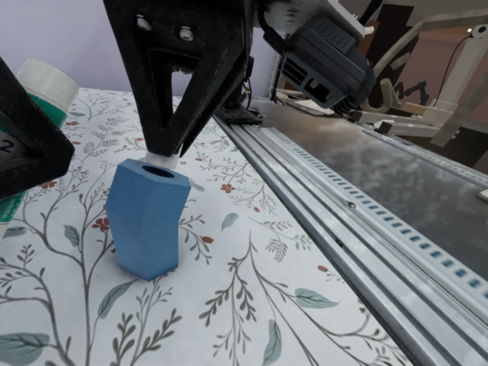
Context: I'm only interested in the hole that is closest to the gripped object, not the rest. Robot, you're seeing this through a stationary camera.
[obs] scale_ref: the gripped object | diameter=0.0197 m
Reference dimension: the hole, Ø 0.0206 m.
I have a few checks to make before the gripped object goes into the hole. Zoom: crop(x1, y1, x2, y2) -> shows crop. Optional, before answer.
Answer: crop(90, 130, 190, 230)
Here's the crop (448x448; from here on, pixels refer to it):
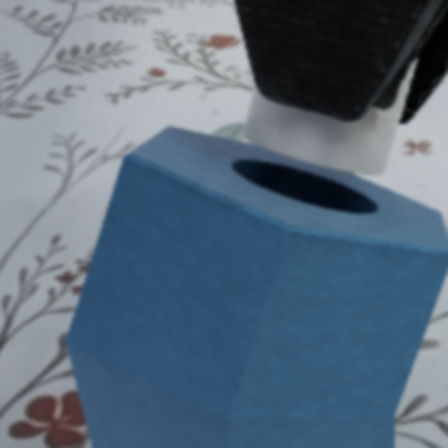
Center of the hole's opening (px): x=307, y=186
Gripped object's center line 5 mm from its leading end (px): x=324, y=120
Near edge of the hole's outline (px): x=302, y=202
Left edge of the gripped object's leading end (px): x=242, y=134
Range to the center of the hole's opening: 14.5 cm
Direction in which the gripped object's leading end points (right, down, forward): [-0.31, 0.94, 0.12]
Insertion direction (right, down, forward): [-0.37, 0.92, 0.13]
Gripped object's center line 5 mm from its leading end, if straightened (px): x=326, y=121
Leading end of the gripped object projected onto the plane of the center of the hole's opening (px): x=304, y=185
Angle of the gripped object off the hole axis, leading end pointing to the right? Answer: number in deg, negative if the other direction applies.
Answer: 3
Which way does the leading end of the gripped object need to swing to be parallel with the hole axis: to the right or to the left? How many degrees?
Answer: Left, 3 degrees
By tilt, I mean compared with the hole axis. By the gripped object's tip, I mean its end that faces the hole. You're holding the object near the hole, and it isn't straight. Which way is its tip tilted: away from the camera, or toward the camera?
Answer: toward
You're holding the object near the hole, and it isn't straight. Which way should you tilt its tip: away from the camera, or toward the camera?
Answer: away
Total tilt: 4 degrees
